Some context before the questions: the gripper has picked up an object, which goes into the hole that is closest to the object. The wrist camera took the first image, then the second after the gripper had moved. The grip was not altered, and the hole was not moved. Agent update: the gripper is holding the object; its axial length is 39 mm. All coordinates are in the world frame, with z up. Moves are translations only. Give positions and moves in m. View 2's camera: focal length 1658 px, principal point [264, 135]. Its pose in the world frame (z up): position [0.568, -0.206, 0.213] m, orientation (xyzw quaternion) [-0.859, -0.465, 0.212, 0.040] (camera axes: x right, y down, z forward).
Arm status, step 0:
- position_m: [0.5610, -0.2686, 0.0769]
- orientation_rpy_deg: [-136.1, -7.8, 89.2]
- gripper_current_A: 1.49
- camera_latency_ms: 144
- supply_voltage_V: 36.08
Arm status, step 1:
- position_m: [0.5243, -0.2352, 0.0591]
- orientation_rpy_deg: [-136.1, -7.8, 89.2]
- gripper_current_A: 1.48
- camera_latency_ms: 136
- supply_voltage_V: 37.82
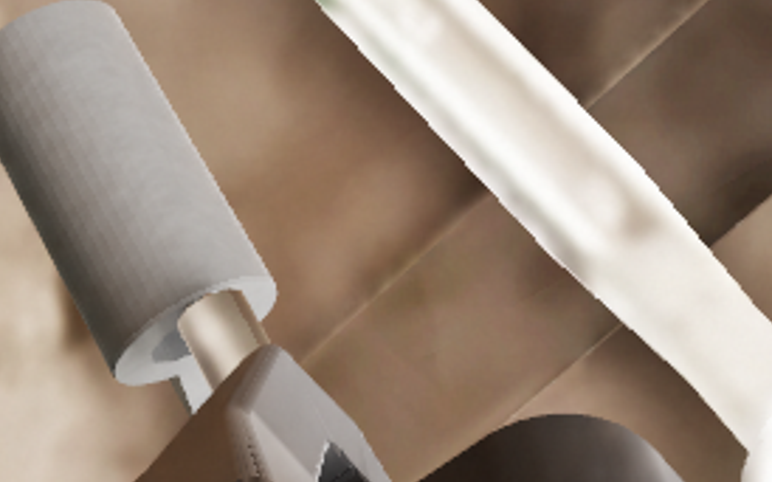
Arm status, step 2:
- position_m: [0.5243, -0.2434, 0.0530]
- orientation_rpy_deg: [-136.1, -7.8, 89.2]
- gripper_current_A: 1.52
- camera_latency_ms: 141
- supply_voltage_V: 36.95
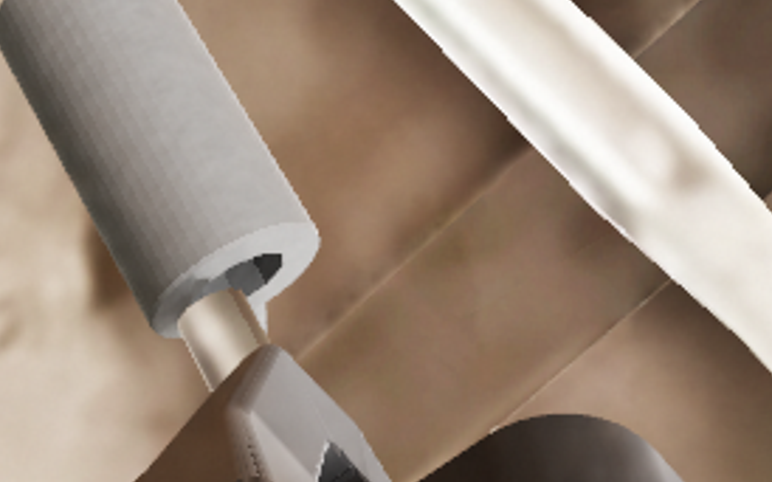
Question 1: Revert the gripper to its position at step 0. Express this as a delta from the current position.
[0.0367, -0.0252, 0.0239]
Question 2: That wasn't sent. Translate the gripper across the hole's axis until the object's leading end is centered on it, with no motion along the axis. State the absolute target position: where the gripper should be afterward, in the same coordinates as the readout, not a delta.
[0.5243, -0.2407, 0.0474]
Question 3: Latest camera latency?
141 ms
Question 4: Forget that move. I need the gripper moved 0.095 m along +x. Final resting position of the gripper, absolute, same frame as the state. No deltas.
[0.6193, -0.2434, 0.0530]
